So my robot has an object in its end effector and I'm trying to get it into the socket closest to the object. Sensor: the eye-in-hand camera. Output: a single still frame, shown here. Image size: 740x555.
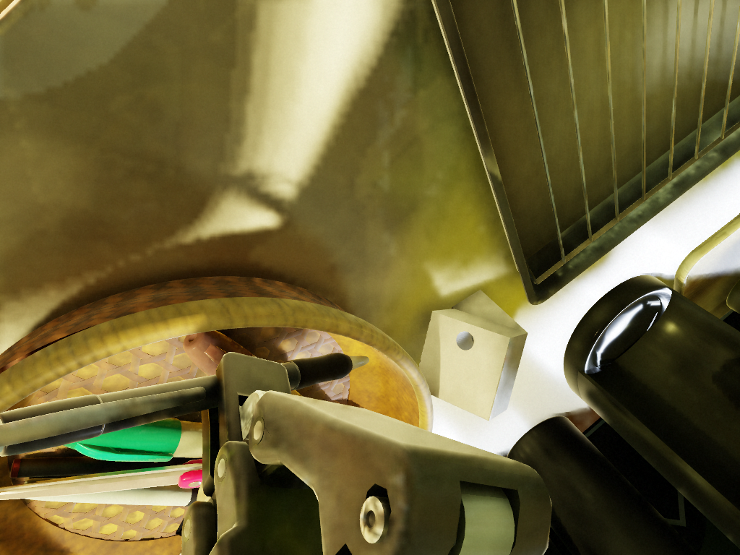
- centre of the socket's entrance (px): (464, 340)
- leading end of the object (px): (367, 359)
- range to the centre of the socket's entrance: 29.1 cm
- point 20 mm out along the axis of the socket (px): (450, 344)
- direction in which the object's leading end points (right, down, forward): [0.58, 0.02, 0.81]
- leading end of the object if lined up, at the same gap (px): (378, 361)
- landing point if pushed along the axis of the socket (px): (455, 339)
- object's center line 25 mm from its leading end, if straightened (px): (331, 367)

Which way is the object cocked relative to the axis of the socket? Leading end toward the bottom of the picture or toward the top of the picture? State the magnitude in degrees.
1 degree down

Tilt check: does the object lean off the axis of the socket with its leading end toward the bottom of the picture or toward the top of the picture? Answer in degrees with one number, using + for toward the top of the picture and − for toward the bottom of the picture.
-1

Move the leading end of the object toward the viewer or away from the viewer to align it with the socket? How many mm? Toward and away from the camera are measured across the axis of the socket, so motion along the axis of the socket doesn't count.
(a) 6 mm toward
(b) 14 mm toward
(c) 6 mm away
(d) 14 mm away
a

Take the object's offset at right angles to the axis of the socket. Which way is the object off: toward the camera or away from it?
Away from the camera, 6 mm.
